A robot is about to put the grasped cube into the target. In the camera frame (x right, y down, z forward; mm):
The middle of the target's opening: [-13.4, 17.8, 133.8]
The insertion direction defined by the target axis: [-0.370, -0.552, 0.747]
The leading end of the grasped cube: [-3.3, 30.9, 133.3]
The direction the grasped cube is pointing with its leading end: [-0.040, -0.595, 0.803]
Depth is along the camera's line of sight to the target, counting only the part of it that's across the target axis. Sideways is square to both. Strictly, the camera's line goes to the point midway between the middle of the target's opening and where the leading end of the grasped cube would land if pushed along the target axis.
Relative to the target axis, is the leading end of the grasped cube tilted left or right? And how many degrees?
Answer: 19 degrees right
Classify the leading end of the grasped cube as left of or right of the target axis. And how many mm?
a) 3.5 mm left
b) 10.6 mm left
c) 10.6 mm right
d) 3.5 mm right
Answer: d
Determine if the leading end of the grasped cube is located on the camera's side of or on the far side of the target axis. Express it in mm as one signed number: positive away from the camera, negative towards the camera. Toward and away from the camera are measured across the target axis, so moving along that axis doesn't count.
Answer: 11.6
